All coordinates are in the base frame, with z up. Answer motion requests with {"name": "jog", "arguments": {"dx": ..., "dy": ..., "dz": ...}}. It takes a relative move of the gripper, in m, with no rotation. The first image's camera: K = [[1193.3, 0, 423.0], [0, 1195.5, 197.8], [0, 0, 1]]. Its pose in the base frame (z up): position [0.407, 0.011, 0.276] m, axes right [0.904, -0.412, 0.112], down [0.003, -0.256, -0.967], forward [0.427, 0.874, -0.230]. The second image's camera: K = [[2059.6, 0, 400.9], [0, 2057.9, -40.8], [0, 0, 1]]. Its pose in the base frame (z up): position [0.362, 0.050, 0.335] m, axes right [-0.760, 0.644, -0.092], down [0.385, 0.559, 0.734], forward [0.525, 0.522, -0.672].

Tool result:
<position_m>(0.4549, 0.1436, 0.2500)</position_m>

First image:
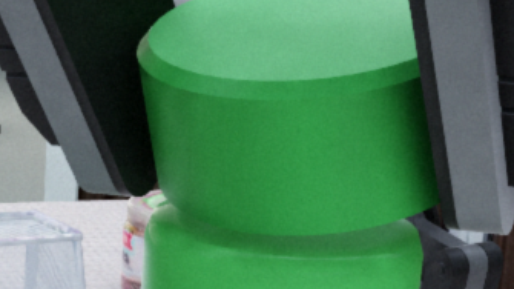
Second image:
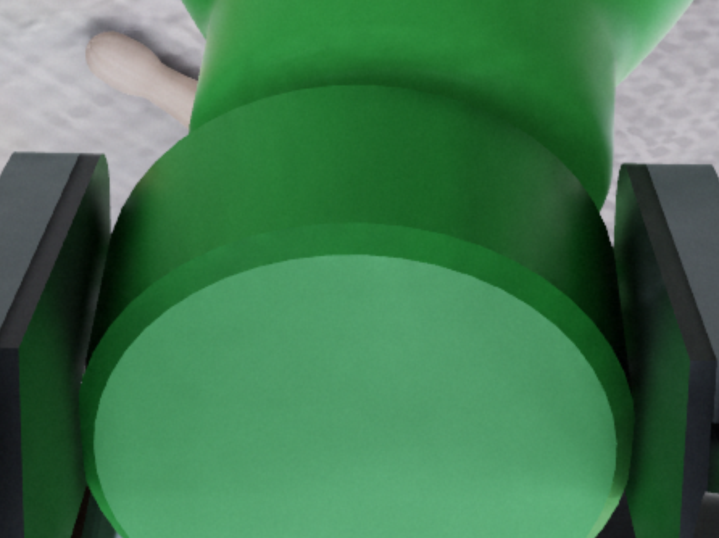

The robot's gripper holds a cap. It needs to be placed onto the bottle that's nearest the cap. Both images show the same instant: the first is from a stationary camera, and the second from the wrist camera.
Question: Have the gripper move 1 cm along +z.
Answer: {"name": "jog", "arguments": {"dx": 0.0000, "dy": 0.0000, "dz": 0.0100}}
